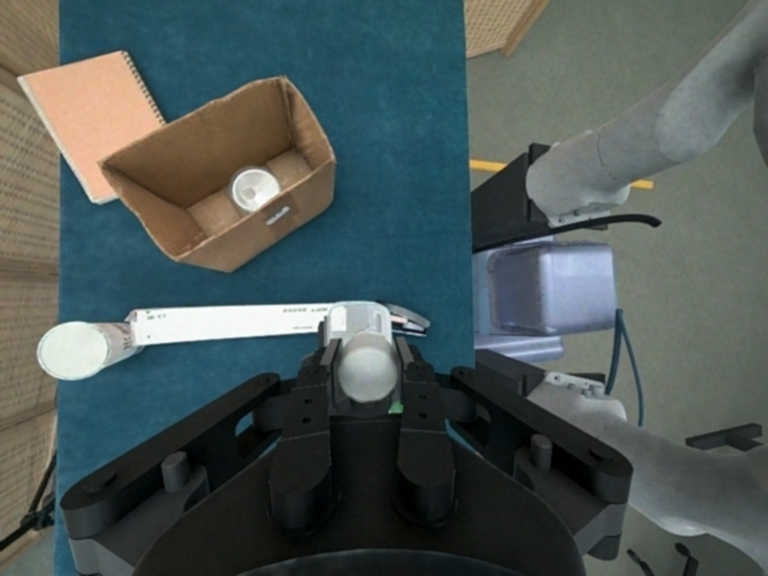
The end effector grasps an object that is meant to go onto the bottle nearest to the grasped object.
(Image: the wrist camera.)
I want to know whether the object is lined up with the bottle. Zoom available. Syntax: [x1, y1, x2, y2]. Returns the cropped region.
[300, 310, 410, 420]
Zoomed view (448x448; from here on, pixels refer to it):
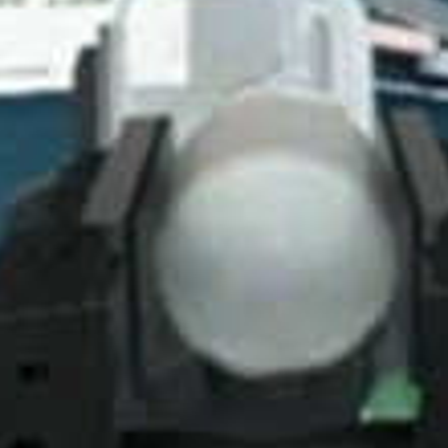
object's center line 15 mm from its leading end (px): (276, 248)
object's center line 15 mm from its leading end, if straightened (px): (291, 227)
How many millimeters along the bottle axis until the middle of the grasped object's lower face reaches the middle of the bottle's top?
Can't tell exactly at this size: about 12 to 31 mm. A closer look would help.
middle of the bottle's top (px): (290, 169)
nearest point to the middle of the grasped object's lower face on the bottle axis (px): (308, 198)
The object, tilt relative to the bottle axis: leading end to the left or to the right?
right
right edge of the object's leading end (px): (387, 199)
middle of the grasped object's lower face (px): (277, 198)
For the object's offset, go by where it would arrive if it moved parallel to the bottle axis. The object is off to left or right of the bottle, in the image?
Left
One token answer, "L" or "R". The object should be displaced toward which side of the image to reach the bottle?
R
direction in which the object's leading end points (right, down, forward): [-0.06, -0.16, 0.99]
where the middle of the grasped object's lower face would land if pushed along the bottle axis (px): (262, 170)
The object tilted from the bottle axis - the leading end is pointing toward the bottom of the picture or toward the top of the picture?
up
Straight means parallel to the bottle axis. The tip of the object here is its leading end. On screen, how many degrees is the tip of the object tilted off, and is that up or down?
11°, up
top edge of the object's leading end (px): (277, 92)
